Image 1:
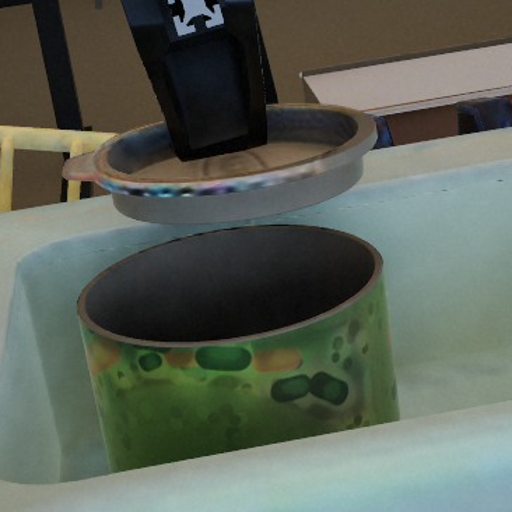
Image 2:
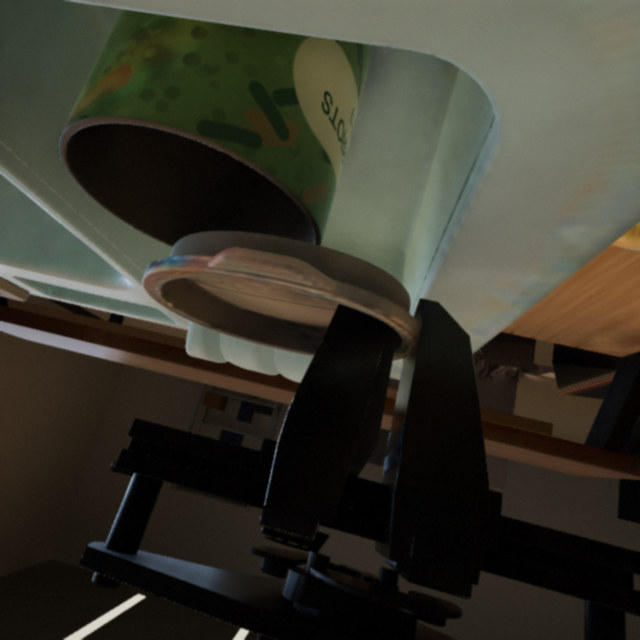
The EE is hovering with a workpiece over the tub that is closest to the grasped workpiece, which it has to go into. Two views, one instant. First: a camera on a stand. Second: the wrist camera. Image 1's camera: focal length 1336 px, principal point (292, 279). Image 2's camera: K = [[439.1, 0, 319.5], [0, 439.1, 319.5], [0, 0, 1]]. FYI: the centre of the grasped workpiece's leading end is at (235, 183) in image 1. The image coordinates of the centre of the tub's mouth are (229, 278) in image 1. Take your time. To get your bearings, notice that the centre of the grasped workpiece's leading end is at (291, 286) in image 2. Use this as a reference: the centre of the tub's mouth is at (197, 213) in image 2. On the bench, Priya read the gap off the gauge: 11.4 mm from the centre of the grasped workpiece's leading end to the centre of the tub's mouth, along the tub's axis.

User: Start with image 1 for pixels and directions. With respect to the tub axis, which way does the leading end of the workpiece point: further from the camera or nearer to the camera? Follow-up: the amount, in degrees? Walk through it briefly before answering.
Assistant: If it were straight, the workpiece would be seen about 73° from end-on
It's seen about 75° from end-on
Its back end leans 75 - 73 = 2° further from the camera, so its leading end points nearer to the camera
Answer: Nearer, 2 deg

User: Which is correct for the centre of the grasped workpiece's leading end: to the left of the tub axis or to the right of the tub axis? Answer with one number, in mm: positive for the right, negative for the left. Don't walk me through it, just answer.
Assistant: +4.4

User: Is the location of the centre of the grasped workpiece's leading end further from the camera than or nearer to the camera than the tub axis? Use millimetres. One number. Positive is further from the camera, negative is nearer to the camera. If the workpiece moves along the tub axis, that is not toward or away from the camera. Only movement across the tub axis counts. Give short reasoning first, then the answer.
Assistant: Image 1: leading end at (235, 183), tub at (229, 278)
Image 2: leading end at (291, 286), tub at (197, 213)
Let g be the gap along the axis, d the offset away from image 1's camera, and s the offset to the right in image 1
s ≈ 4.4 mm
In image 1 it looks 20.3 mm out along the axis: 0.93 g + 0.36 d = 20.3
In image 2 it looks 25.9 mm across the axis (right is positive): 0.91 d + 0.41 s = 25.9
Solving: g = 11.6 mm, d = 26.5 mm
Answer: +26.5

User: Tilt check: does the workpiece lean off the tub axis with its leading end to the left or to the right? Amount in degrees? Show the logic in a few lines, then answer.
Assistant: Leading end at (235, 183)
10 mm back along its center line: (229, 139)
If it were straight, that would be at (228, 139)
The difference has a component of 0.7 px to the right
At about 4.66 px/mm, that's 0.7 / 4.66 = 0.2 mm
Its back end leans asin(0.2 / 10) = 1° that way, so its leading end points to the left
Answer: Left, 1 deg

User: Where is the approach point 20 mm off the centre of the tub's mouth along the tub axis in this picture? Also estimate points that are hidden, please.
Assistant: (214, 185)

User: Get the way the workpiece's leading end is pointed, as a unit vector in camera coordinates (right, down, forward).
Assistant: [0.12, 0.93, 0.34]

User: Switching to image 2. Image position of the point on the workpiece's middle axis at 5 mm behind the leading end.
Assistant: (286, 305)

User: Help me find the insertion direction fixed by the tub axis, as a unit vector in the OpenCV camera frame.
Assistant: [0.24, -0.93, 0.27]

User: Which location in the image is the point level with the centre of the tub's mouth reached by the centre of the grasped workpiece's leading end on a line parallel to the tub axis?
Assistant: (303, 244)

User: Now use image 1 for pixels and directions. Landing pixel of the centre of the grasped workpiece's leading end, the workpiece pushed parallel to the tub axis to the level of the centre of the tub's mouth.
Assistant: (243, 232)

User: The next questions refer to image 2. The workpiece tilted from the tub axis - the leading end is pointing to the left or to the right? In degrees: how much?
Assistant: Left, 2 deg
